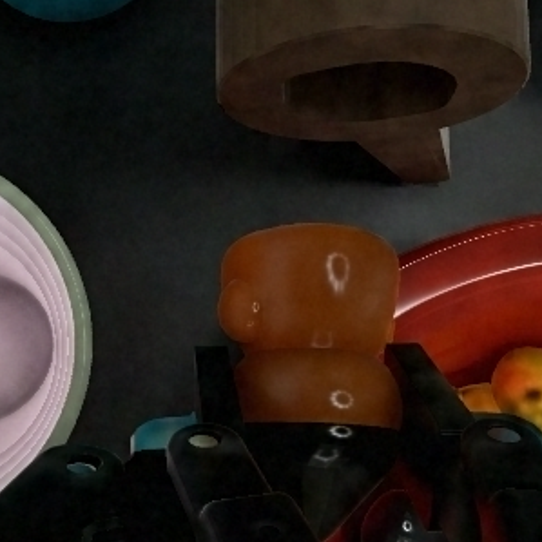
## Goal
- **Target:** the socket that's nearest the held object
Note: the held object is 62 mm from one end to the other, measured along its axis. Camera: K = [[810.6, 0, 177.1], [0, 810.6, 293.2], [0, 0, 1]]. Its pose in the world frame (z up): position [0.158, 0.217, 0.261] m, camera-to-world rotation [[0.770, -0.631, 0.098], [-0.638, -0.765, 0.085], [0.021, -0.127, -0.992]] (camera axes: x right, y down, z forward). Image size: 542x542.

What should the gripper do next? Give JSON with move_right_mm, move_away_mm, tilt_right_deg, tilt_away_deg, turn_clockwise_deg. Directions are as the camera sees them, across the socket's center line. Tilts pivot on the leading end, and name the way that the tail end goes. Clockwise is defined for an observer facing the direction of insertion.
{"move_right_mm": 13.8, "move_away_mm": 9.4, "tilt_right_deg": -1, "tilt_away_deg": 7, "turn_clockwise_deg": 0}

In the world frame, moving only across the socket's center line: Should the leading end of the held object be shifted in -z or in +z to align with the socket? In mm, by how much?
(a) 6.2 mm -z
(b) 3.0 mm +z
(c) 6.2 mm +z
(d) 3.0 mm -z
a

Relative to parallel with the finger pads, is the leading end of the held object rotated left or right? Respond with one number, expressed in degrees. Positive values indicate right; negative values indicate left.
+2.1

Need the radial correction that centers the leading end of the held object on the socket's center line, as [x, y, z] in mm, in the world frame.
[11.9, -10.0, -6.2]

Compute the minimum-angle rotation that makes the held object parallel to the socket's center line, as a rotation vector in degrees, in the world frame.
[6, -5, 1]

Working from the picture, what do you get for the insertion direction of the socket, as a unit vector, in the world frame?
[0.64, 0.77, 0.00]
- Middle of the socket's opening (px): [366, 94]
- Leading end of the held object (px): [305, 239]
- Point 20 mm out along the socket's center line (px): [369, 181]
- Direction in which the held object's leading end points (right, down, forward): [0.02, -0.97, 0.25]
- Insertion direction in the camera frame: [0.01, -0.99, 0.13]
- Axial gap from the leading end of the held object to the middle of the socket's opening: 34.6 mm
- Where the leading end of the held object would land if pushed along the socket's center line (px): [303, 83]
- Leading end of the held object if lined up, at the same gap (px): [370, 245]
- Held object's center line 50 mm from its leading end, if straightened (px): [309, 481]
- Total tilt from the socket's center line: 7.3 degrees
